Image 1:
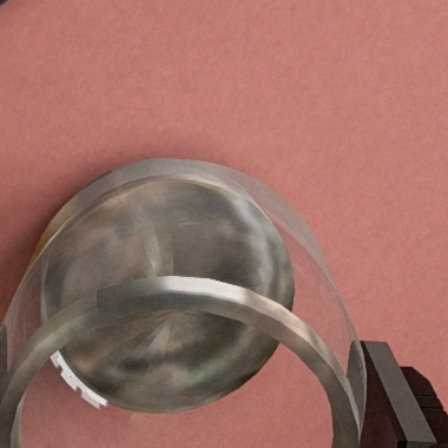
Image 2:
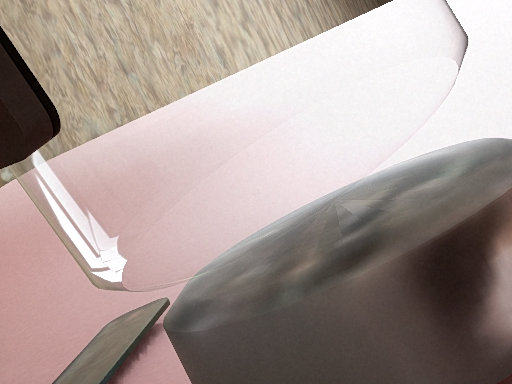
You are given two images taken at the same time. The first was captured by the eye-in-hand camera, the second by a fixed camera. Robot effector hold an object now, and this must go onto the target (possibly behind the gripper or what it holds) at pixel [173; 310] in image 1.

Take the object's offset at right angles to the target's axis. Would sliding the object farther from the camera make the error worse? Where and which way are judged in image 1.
No
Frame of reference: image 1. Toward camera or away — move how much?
7 mm away from the camera.
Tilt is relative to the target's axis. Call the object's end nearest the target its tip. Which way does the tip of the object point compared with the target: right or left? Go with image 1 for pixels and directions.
Right
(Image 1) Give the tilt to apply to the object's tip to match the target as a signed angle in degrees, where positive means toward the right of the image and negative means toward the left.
-10°
